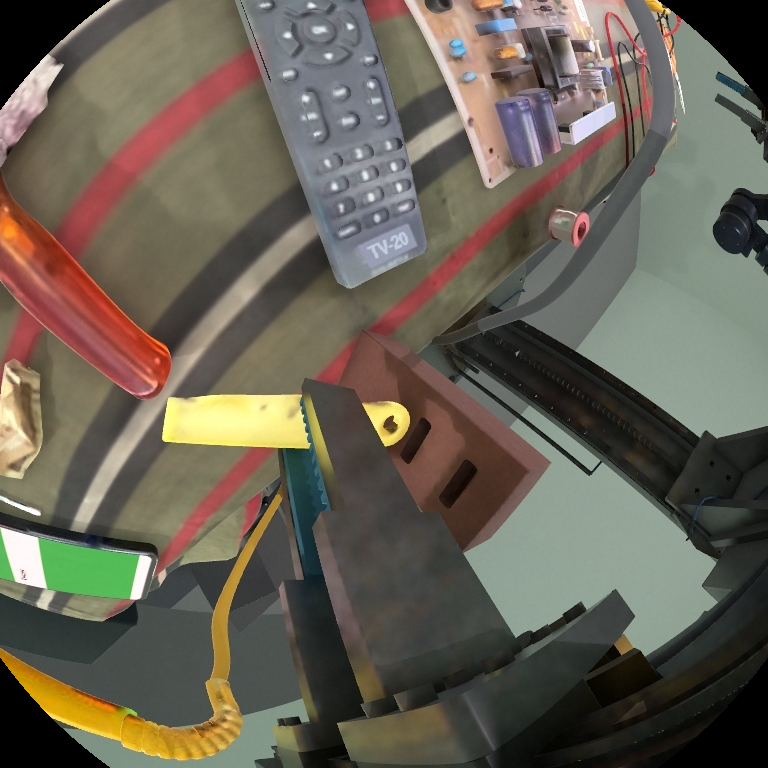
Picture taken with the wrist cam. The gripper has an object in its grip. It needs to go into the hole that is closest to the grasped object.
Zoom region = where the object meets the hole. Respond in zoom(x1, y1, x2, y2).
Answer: zoom(230, 270, 460, 500)
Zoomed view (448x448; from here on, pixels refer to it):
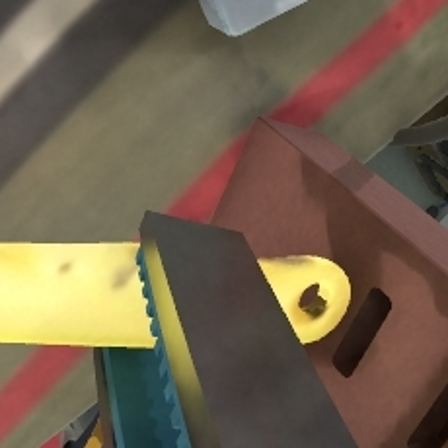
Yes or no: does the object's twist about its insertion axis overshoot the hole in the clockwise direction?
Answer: No
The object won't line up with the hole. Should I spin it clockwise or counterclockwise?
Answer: Spin it 9° clockwise.
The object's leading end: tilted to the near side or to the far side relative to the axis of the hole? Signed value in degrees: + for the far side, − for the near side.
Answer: -5
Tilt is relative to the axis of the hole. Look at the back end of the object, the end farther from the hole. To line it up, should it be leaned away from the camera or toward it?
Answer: Toward it
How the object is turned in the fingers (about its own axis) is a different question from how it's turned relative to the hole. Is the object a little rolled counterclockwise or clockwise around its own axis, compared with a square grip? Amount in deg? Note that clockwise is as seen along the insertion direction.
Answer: Counterclockwise, 13°
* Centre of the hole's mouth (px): (360, 333)
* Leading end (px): (344, 302)
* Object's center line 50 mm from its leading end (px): (114, 298)
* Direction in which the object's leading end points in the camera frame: [0.78, 0.08, 0.62]
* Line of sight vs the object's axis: 47°
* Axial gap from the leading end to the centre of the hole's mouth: 4.9 mm
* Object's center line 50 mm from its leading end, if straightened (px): (124, 295)
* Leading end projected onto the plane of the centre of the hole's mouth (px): (359, 302)
